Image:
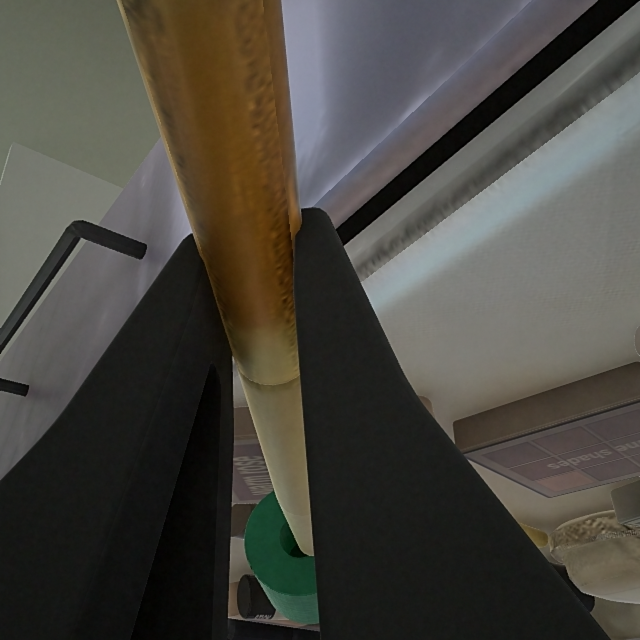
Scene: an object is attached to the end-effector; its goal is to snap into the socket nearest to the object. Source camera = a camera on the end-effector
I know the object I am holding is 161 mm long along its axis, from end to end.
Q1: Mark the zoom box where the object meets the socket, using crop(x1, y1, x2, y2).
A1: crop(250, 460, 420, 630)
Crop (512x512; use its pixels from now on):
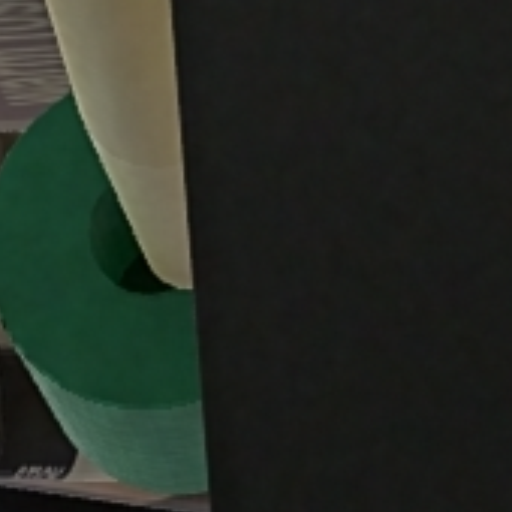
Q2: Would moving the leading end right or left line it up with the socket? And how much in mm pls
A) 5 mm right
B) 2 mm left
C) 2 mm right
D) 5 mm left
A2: D
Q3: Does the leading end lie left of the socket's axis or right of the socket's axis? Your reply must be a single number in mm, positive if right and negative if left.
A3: 5
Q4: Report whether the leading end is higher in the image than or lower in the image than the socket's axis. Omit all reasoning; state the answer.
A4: Lower
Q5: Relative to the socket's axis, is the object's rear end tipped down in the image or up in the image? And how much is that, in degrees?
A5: Up, 3 degrees
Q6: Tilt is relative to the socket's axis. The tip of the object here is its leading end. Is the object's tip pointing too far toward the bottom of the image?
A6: Yes
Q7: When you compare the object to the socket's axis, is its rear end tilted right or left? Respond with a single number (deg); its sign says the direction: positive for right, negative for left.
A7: -1
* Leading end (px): (191, 246)
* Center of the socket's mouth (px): (148, 230)
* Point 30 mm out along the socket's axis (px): (117, 121)
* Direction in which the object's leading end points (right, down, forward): [0.07, 0.59, 0.81]
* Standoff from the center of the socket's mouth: 18 mm
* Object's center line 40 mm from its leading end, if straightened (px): (153, 71)
